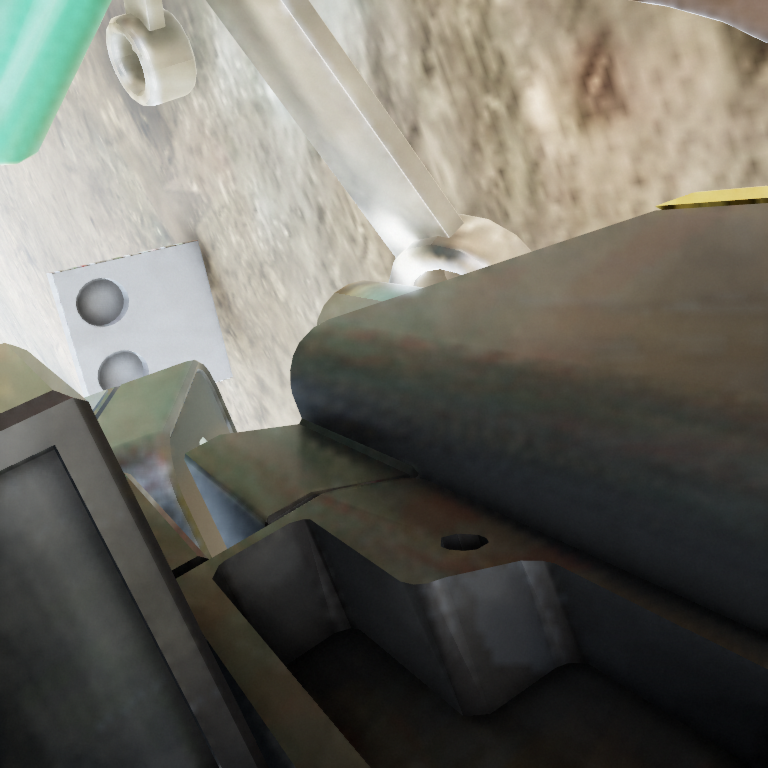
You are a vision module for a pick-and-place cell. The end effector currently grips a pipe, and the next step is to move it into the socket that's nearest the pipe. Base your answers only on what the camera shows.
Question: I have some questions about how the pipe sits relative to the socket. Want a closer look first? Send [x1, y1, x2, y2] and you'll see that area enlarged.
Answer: [0, 20, 460, 480]
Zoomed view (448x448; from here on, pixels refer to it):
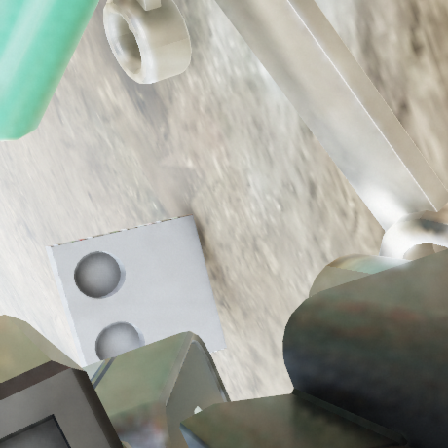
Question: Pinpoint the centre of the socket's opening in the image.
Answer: (100, 274)
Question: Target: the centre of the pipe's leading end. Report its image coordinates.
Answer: (352, 300)
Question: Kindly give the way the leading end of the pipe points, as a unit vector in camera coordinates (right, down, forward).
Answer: [-0.46, -0.17, 0.87]
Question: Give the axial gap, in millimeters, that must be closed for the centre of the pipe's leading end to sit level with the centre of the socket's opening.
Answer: Hard to tell when looking along the axis: about 257 to 305 mm. A look from the side would help.
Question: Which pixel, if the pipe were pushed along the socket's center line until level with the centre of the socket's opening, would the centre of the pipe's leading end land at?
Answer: (100, 275)
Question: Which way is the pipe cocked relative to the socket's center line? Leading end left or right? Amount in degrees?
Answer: Right, 4°
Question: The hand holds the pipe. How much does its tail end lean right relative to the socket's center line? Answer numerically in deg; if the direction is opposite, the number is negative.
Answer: -4
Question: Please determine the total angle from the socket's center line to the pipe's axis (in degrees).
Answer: 5°
